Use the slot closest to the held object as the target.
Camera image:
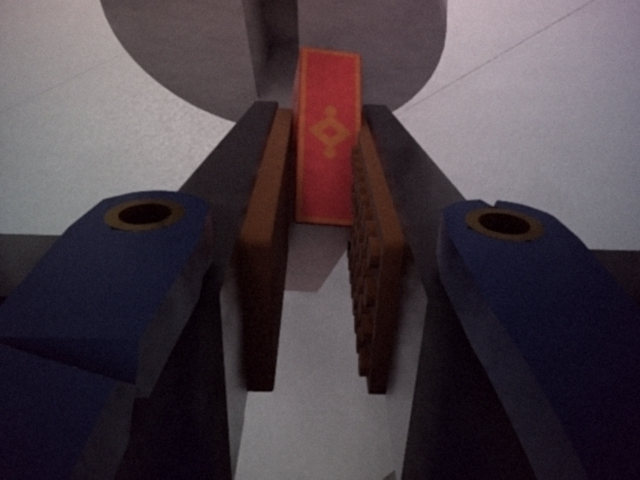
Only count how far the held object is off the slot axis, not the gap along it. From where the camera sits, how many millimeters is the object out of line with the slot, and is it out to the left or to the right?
10.9 mm, to the right

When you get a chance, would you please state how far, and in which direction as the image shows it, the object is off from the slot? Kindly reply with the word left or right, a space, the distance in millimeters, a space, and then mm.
right 10.9 mm

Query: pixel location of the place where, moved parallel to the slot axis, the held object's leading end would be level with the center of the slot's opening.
[323, 40]

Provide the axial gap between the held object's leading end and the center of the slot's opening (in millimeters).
20.6 mm

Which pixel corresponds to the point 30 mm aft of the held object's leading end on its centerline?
[308, 256]

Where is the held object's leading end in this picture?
[312, 118]

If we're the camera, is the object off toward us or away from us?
toward us

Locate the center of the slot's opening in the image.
[273, 41]

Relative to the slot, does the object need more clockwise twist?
No.

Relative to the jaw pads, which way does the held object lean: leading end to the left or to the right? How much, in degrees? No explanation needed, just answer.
0°

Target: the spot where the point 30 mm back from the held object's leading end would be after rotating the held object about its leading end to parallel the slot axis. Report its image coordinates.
[294, 254]

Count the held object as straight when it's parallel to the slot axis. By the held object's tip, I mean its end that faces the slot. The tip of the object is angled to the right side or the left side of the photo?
It is angled to the left side.

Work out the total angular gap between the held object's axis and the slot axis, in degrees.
5°
